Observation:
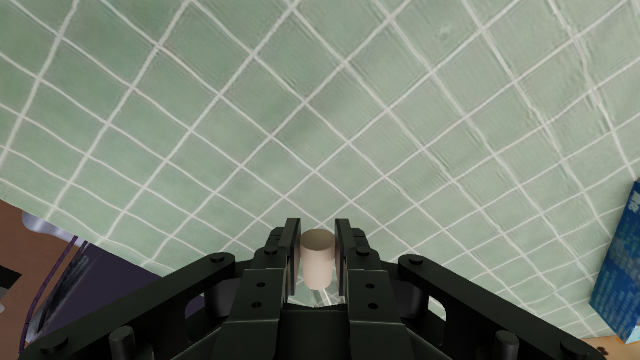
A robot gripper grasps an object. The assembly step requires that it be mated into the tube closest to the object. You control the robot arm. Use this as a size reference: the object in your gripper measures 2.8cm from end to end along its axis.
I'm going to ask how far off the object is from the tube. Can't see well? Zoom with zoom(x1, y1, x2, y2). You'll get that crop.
zoom(250, 230, 370, 350)
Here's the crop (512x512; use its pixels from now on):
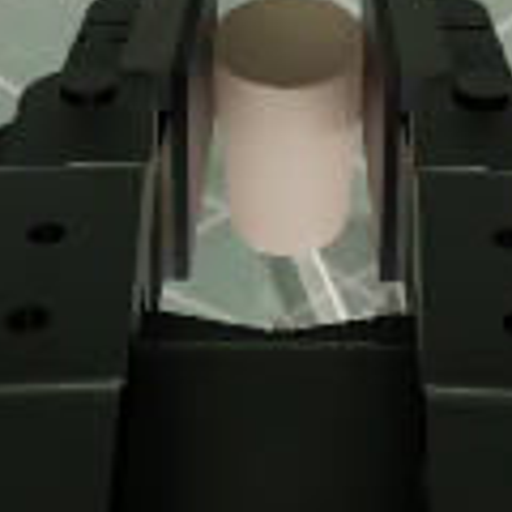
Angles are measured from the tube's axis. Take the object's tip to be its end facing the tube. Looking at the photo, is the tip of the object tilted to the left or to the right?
To the left.
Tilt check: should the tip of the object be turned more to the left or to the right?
right
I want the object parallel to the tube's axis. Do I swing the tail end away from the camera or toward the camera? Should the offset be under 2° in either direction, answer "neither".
toward
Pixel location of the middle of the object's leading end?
(288, 213)
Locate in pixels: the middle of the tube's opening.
(325, 264)
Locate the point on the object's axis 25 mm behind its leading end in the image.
(288, 55)
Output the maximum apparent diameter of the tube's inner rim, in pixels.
128 px
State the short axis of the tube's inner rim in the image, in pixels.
110 px
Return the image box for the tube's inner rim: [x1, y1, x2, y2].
[264, 209, 388, 324]
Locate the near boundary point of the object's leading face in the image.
(306, 256)
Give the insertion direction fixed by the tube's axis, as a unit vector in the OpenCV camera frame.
[0.22, 0.78, 0.59]
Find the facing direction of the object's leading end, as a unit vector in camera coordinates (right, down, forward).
[-0.01, 0.90, 0.43]
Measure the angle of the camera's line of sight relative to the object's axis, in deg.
46°
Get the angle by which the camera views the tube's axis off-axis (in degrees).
34°
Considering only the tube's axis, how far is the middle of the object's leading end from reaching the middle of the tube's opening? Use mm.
13 mm
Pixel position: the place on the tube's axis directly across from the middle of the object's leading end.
(304, 207)
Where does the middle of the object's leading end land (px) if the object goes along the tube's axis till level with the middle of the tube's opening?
(310, 270)
